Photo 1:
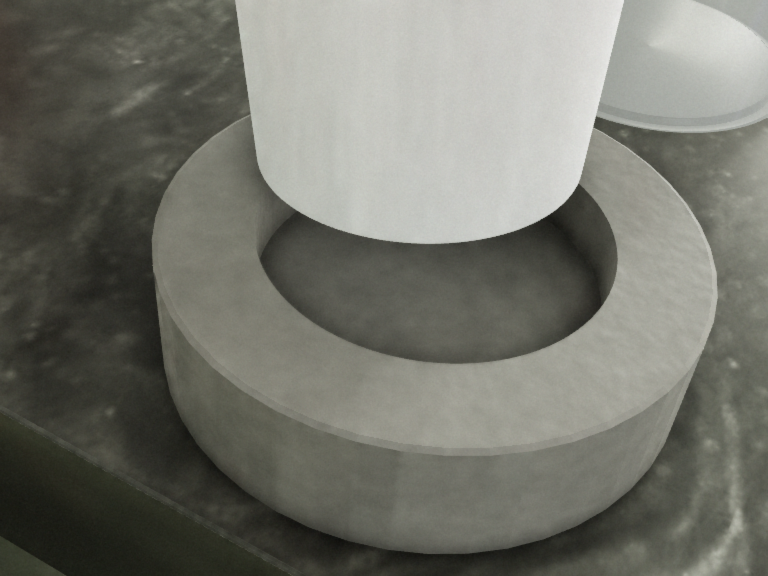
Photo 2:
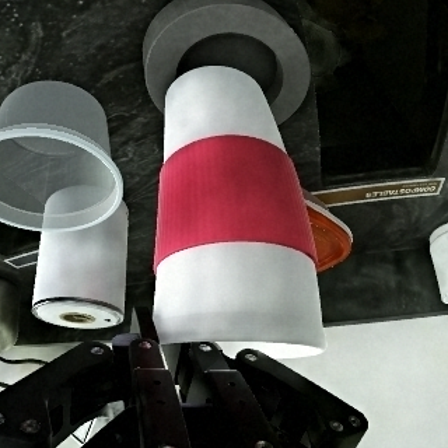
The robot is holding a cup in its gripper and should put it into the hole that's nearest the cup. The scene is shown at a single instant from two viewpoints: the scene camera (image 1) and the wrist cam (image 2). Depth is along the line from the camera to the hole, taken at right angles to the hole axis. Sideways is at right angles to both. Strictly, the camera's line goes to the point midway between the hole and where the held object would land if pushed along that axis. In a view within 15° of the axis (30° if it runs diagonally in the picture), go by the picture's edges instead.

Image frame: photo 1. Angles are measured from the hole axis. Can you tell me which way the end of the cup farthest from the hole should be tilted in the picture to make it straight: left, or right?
Right
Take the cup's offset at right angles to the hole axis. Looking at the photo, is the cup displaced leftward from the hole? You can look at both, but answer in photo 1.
Yes
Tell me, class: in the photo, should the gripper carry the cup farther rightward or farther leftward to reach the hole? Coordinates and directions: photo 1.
It should carry it farther rightward.
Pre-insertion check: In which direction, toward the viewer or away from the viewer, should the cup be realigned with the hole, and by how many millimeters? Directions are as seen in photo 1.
Toward the viewer, 19.6 mm
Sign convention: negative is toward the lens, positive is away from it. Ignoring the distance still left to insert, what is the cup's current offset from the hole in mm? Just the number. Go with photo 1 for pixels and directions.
19.6
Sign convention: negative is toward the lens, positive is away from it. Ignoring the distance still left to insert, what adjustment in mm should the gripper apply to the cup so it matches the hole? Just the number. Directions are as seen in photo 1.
-19.6
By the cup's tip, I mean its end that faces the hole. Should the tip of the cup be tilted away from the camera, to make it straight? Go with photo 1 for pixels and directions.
Yes
